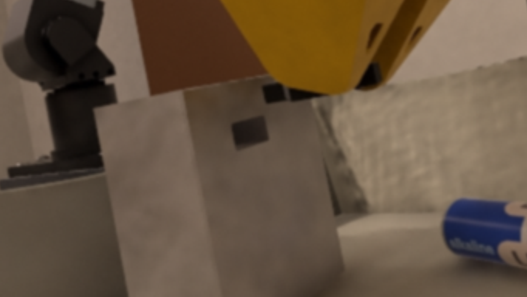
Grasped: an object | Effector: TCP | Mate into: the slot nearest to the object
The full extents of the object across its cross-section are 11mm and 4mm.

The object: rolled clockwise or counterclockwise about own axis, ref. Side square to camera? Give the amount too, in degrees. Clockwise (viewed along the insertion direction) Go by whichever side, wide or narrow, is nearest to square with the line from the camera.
6° counterclockwise

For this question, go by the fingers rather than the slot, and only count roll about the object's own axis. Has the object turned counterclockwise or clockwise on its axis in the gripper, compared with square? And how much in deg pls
5° counterclockwise

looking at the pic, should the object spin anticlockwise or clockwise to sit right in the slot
clockwise

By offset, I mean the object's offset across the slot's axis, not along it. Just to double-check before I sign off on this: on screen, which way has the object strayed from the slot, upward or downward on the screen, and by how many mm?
Upward, 7 mm

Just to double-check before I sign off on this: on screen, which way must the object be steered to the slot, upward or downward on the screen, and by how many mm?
Downward, 7 mm
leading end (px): [267, 93]
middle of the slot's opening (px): [250, 132]
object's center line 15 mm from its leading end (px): [334, 80]
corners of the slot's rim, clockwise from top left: [230, 123], [264, 114], [269, 140], [236, 151]
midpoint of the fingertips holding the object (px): [322, 88]
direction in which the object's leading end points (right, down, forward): [-0.87, 0.19, 0.46]
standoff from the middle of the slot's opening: 5 mm
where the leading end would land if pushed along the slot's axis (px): [246, 97]
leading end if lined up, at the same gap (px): [272, 128]
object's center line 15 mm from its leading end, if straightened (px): [333, 80]
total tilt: 1°
